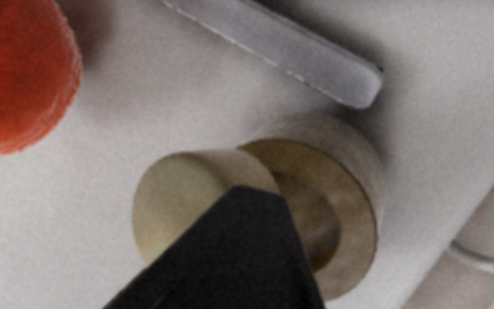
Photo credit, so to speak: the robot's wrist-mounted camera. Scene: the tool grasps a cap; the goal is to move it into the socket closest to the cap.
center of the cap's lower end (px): [227, 211]
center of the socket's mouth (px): [282, 225]
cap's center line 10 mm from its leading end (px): [201, 220]
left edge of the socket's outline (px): [230, 214]
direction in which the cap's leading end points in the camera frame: [0.57, -0.03, 0.82]
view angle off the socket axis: 32 degrees
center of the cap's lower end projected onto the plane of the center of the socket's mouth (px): [271, 164]

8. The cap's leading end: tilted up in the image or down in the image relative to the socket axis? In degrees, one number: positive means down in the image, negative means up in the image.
+12

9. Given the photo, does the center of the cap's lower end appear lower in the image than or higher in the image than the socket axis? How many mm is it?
higher, 19.5 mm

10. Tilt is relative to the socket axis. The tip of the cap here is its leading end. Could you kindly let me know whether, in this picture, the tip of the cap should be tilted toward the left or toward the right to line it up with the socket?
The tip should be tilted toward the left.

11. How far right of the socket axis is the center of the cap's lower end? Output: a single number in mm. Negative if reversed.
-4.0

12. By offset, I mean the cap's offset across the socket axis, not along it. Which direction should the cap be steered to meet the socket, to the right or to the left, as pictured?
It should be steered to the right.
